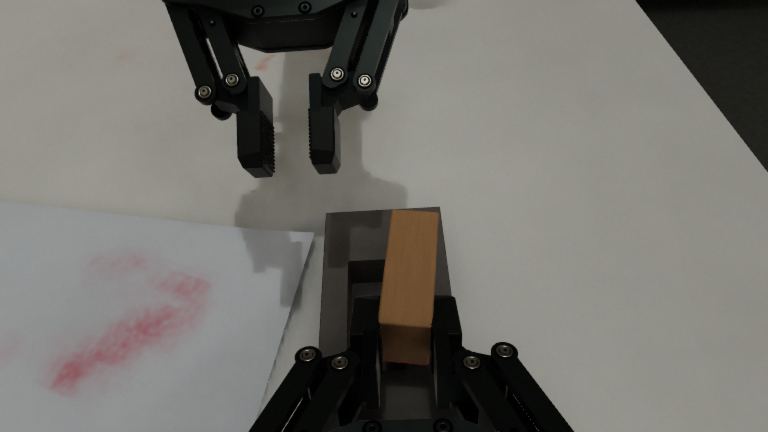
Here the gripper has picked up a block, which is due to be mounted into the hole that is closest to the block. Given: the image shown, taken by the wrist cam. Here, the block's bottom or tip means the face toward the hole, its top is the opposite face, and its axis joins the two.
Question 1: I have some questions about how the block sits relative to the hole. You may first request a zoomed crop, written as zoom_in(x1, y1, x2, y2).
zoom_in(310, 162, 580, 432)
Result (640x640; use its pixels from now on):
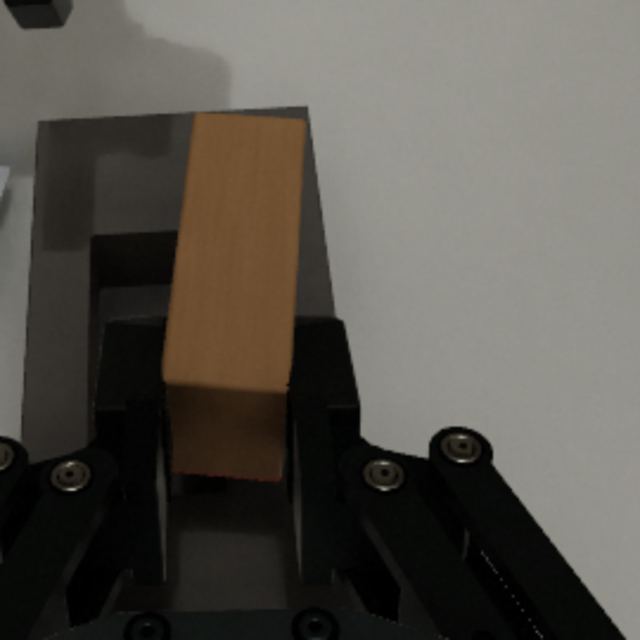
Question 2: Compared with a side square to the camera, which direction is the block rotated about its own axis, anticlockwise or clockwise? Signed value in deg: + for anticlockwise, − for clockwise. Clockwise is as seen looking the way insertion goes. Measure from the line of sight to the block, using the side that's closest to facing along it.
-3
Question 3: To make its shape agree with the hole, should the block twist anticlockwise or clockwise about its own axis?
anticlockwise
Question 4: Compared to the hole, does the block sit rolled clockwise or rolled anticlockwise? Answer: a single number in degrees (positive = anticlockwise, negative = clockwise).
-8
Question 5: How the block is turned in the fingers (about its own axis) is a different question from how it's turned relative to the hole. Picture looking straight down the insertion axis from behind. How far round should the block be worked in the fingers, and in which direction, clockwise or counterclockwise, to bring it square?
6° counterclockwise
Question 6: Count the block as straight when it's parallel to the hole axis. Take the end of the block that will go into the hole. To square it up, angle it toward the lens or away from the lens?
Toward the lens
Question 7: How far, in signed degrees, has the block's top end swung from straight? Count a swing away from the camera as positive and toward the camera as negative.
-2°
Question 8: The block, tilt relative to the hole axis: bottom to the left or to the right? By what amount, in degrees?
left, 1°
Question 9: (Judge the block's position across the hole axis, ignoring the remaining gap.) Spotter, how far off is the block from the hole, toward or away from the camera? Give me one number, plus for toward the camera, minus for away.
+6.6 mm
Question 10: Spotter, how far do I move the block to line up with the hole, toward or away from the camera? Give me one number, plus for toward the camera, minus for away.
-6.6 mm
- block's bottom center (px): (235, 341)
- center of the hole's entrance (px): (153, 353)
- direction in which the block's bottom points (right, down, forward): [0.03, 0.61, 0.79]
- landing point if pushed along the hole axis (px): (236, 382)
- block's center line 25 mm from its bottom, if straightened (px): (233, 250)
